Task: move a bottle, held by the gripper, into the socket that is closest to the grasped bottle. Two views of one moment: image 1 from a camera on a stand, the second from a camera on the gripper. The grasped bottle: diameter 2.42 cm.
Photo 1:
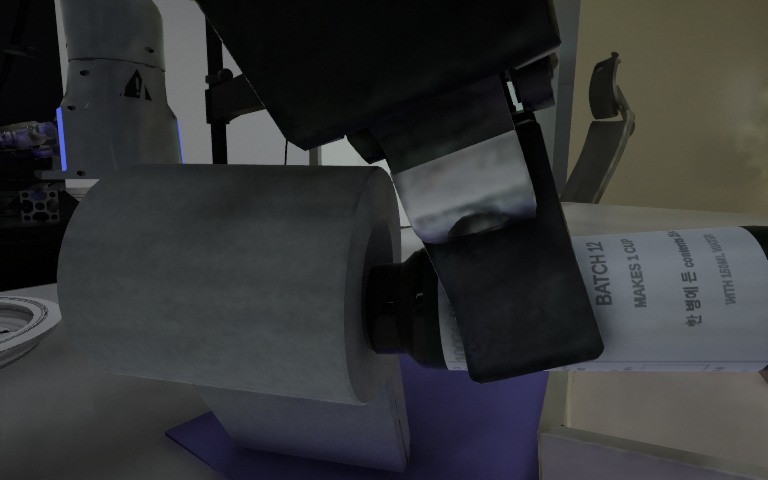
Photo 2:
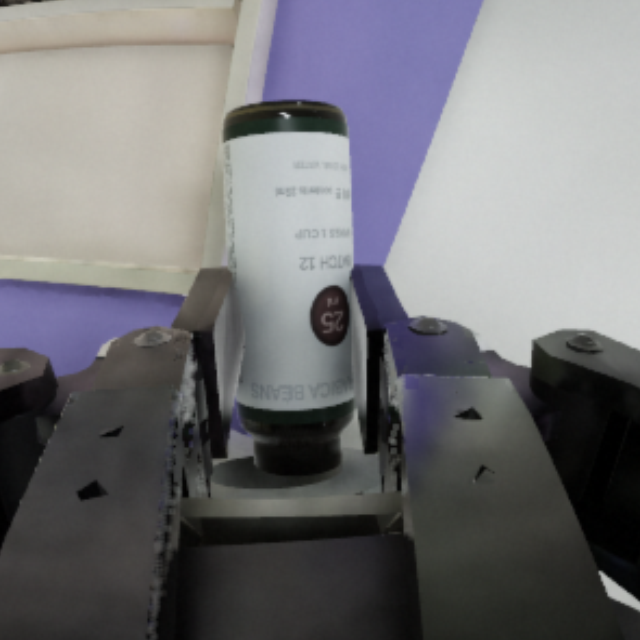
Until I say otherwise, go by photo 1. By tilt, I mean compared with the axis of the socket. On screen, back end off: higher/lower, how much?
Higher, 6.2°
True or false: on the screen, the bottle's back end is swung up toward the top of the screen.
True
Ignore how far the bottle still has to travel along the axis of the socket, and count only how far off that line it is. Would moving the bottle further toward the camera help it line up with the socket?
No
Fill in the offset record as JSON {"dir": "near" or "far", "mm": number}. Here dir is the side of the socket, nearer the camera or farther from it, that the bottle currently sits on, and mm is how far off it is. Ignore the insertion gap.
{"dir": "near", "mm": 3}
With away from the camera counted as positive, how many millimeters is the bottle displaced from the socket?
-3 mm
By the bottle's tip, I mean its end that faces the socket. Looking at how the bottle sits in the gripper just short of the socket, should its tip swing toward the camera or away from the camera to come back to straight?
Its tip should swing 3.1° toward the camera.
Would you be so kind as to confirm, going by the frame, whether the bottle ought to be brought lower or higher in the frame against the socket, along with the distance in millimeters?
Higher, 5 mm
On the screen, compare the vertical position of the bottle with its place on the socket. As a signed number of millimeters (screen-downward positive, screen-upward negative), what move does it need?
-5 mm
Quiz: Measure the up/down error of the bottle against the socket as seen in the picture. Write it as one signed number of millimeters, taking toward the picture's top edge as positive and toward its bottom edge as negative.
-5 mm
